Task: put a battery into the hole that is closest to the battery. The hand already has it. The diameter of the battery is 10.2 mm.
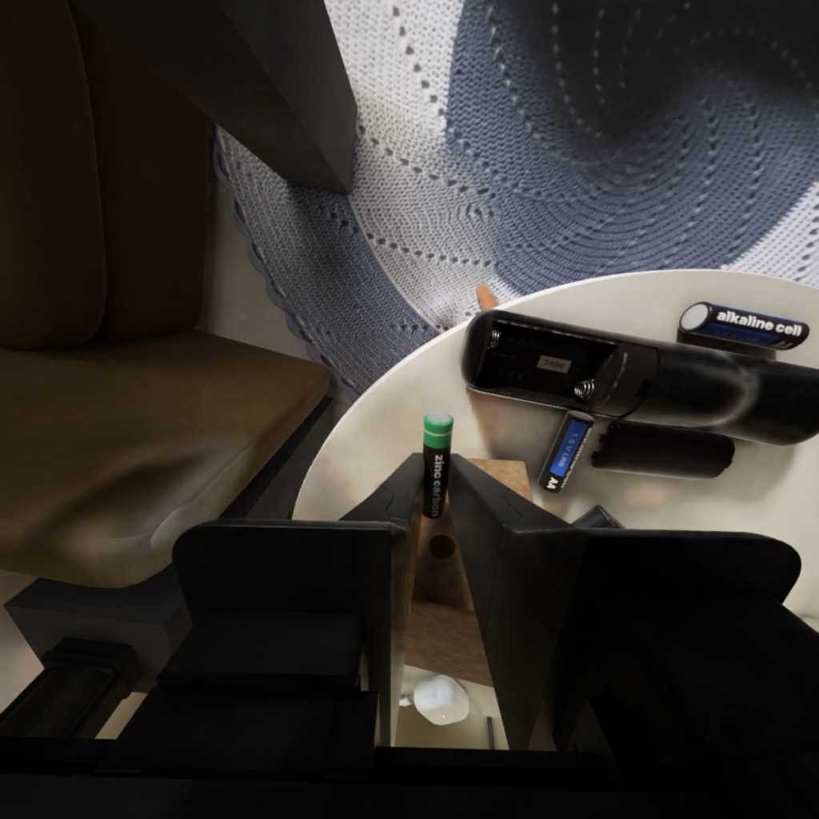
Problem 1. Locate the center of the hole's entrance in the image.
(441, 546)
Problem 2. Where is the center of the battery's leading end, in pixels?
(432, 512)
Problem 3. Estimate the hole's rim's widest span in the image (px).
28 px
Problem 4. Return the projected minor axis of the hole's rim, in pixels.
24 px
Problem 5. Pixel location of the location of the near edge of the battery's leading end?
(432, 521)
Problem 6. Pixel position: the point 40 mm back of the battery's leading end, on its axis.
(438, 427)
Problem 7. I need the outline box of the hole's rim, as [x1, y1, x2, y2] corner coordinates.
[427, 535, 455, 558]
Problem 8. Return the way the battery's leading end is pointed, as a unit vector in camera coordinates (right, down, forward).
[-0.02, 0.91, 0.42]
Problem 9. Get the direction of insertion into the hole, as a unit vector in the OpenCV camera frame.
[0.09, 0.91, 0.40]
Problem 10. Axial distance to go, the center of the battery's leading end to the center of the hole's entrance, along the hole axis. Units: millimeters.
10.6 mm
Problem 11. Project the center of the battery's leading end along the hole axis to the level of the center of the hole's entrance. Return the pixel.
(433, 530)
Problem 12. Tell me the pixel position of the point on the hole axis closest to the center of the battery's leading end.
(440, 527)
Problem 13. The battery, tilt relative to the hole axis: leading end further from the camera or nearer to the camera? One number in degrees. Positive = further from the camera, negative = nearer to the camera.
+1.1
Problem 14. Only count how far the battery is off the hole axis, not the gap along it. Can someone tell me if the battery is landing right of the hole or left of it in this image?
It's landing left of it.
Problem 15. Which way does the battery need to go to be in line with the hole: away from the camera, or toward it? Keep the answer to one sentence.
It needs to go toward the camera.
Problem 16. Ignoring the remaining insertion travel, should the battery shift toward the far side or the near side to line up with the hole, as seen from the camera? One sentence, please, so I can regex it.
It should shift toward the near side.
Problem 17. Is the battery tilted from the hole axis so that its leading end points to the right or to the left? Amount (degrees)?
Left, 6.3 deg
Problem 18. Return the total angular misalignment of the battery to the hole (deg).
6.5 deg
